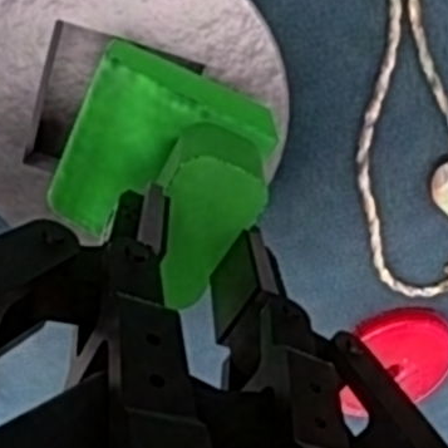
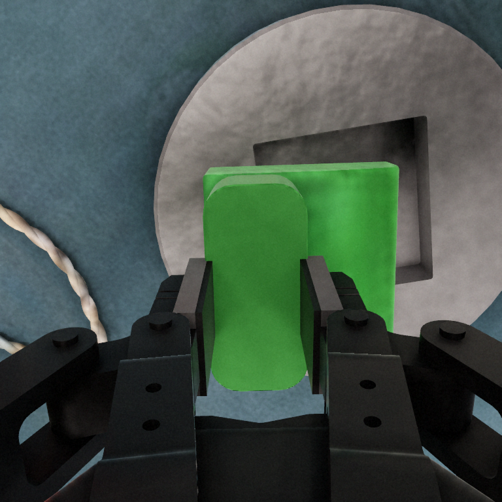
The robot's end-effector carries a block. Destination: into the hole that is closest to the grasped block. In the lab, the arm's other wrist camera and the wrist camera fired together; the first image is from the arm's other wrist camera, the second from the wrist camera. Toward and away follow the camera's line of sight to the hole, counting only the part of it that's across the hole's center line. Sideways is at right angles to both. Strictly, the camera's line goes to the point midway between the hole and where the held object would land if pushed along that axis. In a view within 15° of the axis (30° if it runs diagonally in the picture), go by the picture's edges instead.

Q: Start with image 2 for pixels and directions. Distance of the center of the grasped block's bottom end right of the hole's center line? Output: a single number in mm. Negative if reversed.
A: -22.9

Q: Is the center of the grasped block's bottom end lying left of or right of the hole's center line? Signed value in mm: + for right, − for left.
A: -22.9

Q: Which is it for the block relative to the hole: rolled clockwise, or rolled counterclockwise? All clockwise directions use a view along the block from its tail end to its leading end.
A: Clockwise

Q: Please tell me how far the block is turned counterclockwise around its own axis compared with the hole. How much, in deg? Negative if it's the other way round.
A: -7

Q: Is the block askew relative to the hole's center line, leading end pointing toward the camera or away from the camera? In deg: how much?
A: 8° away

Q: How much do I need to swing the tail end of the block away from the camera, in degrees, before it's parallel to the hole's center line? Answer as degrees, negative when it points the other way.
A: +8

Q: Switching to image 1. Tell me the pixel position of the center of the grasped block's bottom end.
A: (158, 144)

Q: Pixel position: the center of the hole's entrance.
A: (109, 116)

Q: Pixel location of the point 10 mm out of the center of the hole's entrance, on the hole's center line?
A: (105, 123)

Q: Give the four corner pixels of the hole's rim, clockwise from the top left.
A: (56, 18), (208, 65), (159, 207), (22, 163)

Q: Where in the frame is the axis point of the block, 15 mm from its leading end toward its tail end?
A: (154, 164)

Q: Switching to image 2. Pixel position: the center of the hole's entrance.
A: (347, 215)

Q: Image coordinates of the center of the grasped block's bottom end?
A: (299, 254)

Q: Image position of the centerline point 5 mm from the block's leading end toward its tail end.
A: (300, 257)

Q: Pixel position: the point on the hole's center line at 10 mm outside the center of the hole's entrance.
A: (352, 222)

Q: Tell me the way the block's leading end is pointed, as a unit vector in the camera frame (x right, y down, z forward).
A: [0.00, -0.24, 0.97]

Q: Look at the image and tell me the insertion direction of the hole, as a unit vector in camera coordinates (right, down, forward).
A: [-0.03, -0.37, 0.93]

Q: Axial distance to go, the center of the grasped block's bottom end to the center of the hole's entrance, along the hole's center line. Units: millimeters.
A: 24.2 mm

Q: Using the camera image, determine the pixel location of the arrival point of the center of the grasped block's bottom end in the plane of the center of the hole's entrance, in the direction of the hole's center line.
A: (292, 231)

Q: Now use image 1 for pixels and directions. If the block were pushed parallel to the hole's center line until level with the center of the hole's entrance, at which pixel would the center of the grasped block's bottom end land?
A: (162, 125)
